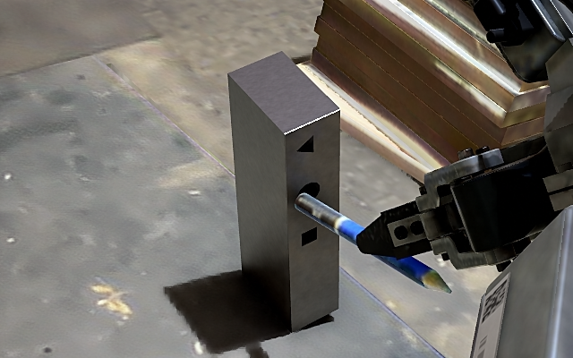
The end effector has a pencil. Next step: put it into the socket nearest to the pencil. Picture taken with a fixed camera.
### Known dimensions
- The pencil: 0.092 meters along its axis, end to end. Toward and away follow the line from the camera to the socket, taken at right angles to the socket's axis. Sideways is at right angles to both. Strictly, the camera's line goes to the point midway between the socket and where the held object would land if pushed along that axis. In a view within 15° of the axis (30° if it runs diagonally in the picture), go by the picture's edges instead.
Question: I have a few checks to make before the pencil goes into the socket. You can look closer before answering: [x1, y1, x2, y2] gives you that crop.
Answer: [280, 150, 380, 250]
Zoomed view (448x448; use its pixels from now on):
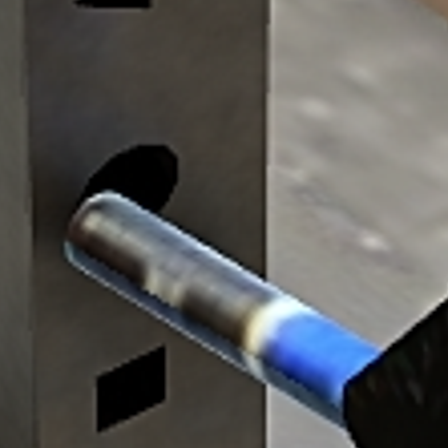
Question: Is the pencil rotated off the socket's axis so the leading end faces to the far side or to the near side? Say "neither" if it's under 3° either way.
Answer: far side
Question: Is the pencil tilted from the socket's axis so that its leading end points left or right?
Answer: left
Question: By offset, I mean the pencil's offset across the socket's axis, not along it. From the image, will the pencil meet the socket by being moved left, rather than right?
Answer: No
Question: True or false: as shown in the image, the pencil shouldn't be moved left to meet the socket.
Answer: True
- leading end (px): (97, 229)
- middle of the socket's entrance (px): (127, 192)
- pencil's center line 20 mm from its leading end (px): (231, 311)
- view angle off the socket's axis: 53.5°
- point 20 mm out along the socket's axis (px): (239, 314)
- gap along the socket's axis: 1.7 mm
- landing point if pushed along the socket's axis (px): (88, 219)
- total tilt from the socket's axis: 13.6°
